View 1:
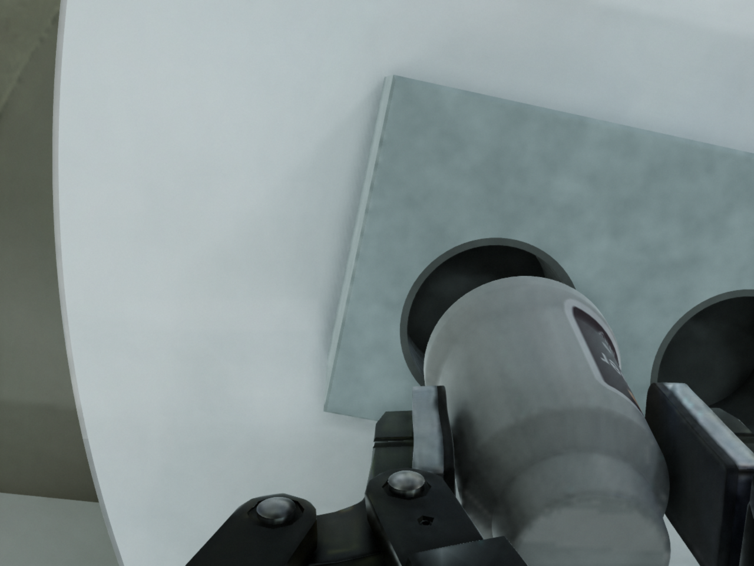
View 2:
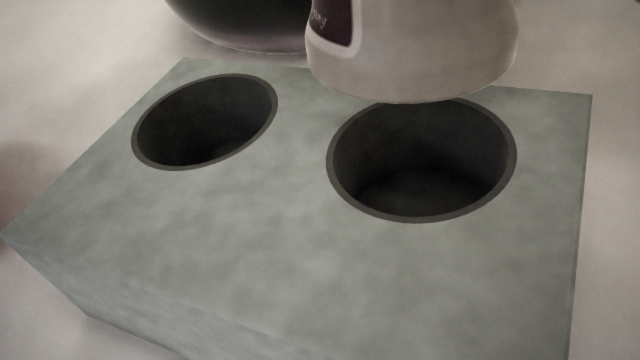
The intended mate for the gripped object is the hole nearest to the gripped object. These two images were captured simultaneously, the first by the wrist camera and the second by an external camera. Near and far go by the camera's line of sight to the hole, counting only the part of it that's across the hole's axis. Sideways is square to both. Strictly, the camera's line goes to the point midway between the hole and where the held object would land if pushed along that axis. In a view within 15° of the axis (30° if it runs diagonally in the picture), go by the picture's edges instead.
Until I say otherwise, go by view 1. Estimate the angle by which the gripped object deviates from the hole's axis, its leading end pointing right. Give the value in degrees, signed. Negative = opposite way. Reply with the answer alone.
6
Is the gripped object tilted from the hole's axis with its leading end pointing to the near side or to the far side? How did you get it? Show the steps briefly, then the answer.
If it were straight, the gripped object would be seen about 23° from end-on
It's seen about 28° from end-on
Its rear end leans 28 - 23 = 5° to the far side, so its leading end points to the near side
Final answer: Near side
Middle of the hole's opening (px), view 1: (491, 328)
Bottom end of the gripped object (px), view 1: (517, 363)
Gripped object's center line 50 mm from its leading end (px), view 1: (558, 486)
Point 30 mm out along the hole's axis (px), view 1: (512, 364)
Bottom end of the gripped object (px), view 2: (407, 54)
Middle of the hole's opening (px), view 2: (417, 150)
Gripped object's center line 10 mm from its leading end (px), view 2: (408, 10)
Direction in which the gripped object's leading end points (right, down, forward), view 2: [0.10, 0.77, 0.63]
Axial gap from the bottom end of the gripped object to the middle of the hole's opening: 30.0 mm
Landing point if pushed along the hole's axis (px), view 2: (412, 150)
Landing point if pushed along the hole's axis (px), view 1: (495, 327)
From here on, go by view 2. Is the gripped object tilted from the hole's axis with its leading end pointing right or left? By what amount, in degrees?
Left, 4°
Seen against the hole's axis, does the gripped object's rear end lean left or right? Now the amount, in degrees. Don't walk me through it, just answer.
Right, 4°
